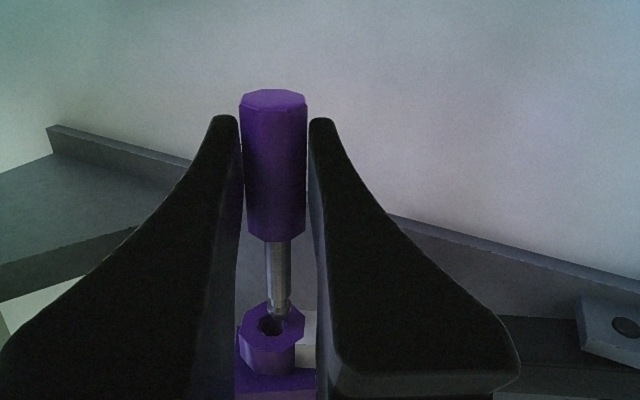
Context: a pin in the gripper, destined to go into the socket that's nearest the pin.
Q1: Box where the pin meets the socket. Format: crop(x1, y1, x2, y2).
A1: crop(200, 240, 330, 370)
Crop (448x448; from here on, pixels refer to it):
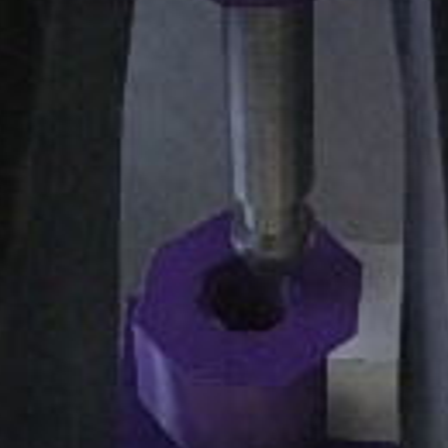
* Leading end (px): (274, 265)
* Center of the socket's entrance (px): (252, 292)
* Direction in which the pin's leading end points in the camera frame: [-0.03, 0.85, 0.53]
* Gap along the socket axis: 3.5 mm
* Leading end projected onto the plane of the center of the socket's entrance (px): (274, 290)
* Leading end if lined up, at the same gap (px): (251, 267)
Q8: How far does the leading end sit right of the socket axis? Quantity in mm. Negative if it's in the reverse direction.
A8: 2.2
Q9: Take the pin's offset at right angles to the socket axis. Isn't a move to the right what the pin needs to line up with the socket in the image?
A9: No
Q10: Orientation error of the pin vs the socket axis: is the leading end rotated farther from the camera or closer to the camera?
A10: Farther
